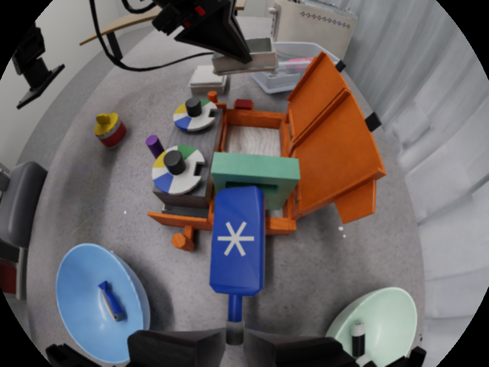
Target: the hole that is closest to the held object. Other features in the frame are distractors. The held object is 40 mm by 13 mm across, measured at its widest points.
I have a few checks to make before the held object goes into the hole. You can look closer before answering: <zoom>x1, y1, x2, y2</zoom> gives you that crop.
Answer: <zoom>120, 140, 340, 360</zoom>
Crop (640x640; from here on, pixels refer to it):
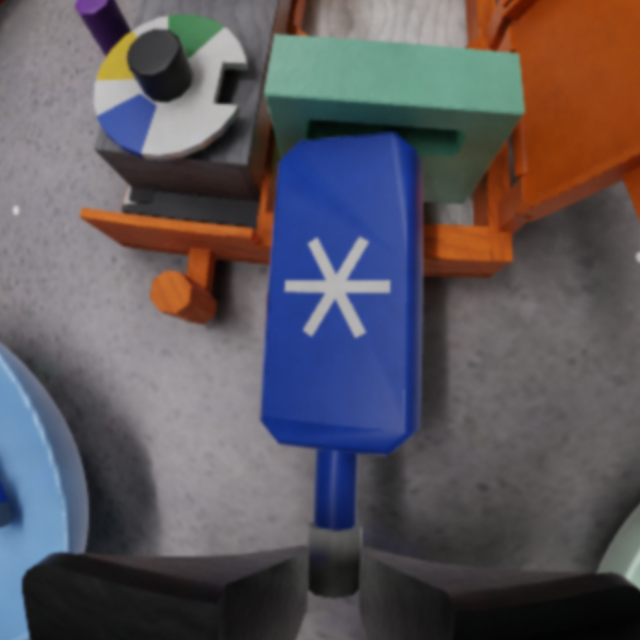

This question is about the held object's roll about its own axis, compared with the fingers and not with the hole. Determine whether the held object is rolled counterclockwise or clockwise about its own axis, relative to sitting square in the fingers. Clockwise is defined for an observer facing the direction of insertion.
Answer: counterclockwise

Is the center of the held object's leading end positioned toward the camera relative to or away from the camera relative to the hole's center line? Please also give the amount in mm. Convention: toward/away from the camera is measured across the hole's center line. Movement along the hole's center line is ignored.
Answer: away, 0.5 mm

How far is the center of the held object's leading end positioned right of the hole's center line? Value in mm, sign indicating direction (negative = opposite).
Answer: -9.5

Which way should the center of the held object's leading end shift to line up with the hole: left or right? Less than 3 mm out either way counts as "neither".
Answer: right

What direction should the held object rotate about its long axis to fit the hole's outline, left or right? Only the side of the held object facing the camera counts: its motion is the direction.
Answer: right

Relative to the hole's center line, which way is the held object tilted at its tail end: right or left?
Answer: right

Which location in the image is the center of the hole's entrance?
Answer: [383, 139]

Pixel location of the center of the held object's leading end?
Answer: [350, 142]

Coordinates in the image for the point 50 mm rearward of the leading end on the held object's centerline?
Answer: [342, 320]

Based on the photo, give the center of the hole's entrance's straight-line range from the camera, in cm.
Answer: 15.2 cm

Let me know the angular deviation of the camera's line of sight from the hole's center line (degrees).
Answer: 65 deg

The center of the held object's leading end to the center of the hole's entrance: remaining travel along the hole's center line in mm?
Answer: 1.3 mm

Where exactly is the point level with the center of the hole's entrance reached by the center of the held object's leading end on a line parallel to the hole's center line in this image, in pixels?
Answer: [350, 138]

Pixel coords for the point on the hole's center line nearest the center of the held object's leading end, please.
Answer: [383, 143]

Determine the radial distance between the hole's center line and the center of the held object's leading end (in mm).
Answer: 9.5 mm
